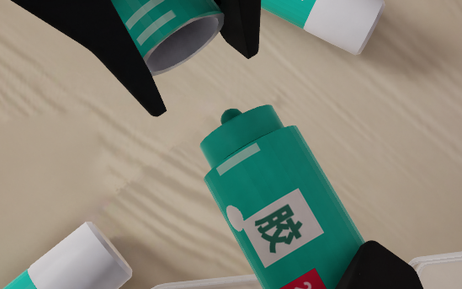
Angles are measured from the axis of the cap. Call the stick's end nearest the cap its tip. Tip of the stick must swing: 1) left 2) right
1

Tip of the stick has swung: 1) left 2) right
2

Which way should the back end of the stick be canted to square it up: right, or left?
It should be canted right.

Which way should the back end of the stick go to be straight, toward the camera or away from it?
Away from the camera, by 2°.

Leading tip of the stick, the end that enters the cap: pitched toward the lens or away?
Away

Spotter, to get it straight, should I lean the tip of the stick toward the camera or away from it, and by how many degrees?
Toward the camera, 2°

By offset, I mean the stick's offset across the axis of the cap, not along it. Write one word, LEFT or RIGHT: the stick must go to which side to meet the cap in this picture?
RIGHT
